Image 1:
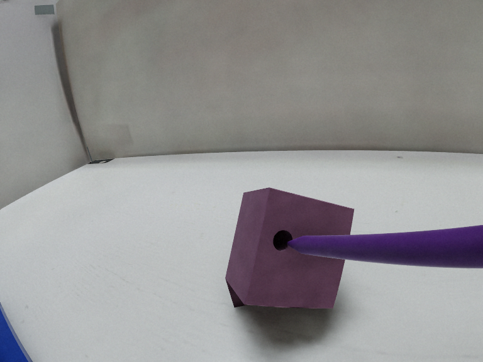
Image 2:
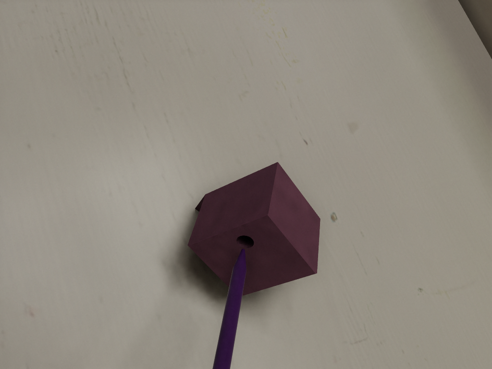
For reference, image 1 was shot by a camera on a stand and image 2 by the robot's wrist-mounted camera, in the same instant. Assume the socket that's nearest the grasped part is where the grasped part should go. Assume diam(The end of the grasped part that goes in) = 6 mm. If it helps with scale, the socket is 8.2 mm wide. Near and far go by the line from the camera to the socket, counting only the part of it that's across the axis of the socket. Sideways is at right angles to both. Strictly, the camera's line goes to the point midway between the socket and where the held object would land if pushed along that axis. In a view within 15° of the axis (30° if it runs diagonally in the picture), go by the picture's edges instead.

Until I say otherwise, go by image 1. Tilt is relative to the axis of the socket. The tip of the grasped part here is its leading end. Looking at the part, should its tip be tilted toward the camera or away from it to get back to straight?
toward
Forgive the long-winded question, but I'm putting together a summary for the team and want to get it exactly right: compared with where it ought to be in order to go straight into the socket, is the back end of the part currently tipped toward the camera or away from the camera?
Toward
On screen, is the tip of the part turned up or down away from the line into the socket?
down
